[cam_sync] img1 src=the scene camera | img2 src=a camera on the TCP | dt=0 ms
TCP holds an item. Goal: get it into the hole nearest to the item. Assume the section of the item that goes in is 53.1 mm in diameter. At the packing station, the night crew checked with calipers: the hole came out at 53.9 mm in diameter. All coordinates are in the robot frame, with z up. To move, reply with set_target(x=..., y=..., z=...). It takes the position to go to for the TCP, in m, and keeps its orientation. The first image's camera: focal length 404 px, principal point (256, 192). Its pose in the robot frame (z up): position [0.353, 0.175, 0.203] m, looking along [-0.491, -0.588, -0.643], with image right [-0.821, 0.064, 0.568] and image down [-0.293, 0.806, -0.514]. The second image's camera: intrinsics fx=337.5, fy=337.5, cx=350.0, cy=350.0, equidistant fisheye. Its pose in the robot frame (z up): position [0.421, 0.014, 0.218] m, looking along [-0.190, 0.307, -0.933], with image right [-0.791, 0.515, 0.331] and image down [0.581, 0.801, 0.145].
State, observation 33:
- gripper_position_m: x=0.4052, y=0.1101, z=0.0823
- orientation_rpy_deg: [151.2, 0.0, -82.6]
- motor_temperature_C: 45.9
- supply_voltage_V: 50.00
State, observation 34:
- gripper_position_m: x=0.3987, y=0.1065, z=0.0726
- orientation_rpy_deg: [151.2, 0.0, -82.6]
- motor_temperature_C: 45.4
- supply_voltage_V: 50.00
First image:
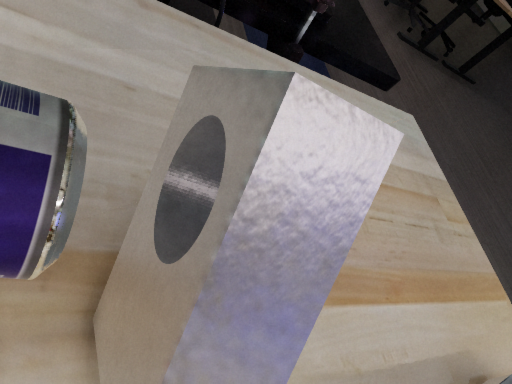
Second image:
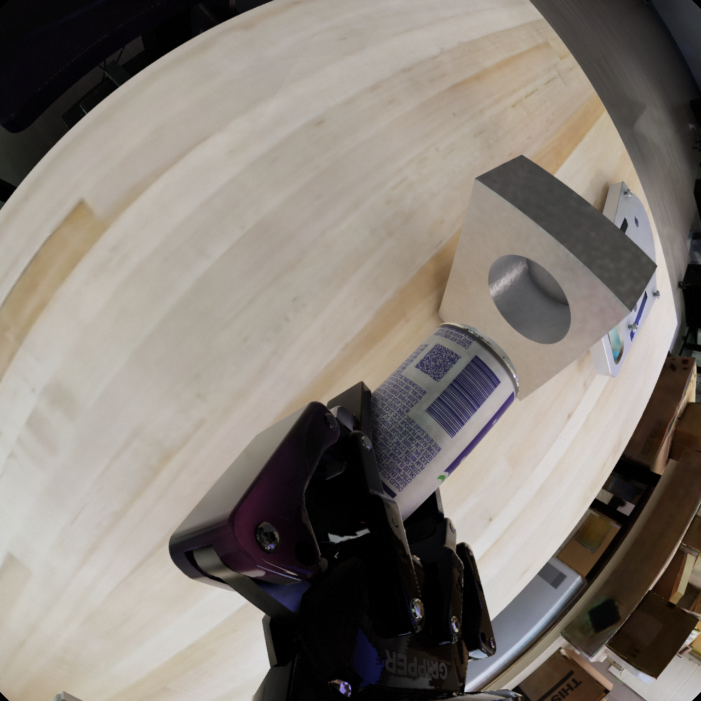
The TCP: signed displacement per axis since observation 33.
x=-0.0065, y=-0.0036, z=-0.0097
